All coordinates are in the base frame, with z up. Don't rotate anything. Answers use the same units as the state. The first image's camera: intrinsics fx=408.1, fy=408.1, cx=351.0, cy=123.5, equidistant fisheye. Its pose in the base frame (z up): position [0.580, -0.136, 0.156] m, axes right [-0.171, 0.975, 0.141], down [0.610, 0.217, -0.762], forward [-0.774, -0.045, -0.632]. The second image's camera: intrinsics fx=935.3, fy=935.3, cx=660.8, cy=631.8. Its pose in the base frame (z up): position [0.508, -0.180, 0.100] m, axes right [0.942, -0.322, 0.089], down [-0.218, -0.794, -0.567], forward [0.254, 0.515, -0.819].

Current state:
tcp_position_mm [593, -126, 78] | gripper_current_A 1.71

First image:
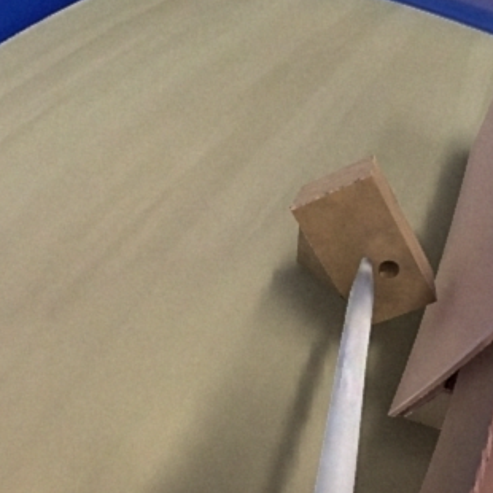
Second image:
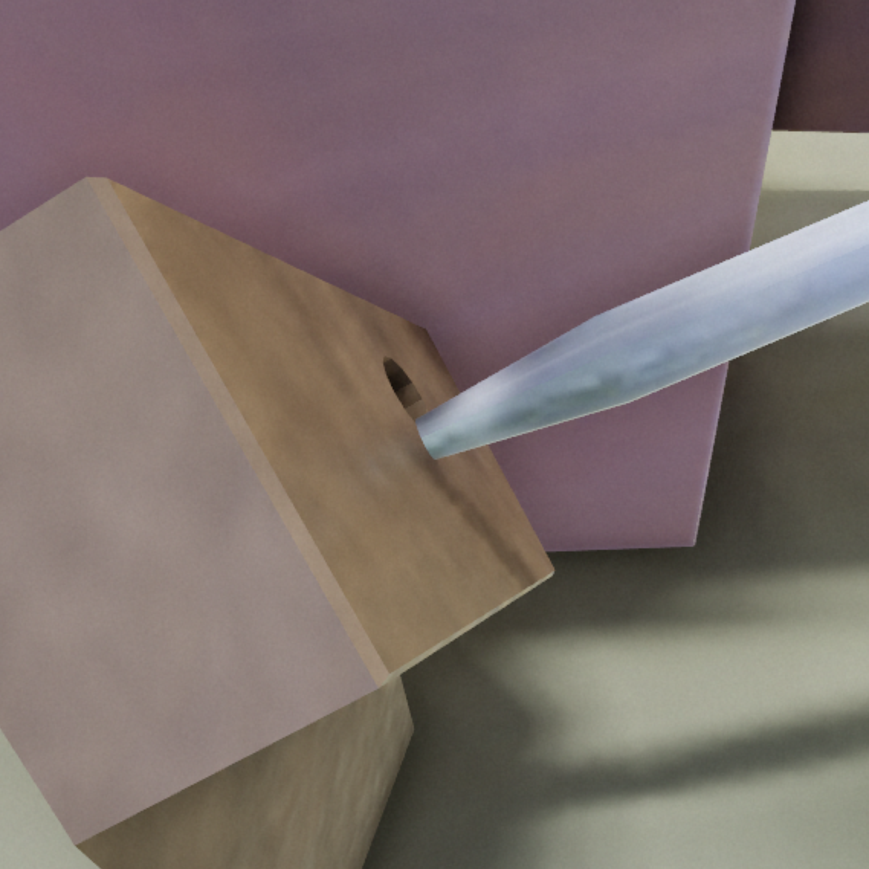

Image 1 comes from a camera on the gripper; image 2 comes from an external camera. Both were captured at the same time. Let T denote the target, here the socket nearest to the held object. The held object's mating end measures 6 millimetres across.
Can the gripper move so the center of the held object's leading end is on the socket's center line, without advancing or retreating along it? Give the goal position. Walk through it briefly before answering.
Now at [593, -126, 78]
Move by [1, 7, -2]
x: 593 + 1 = 594
y: -126 + 7 = -119
z: 78 - 2 = 76
=> [594, -119, 76]
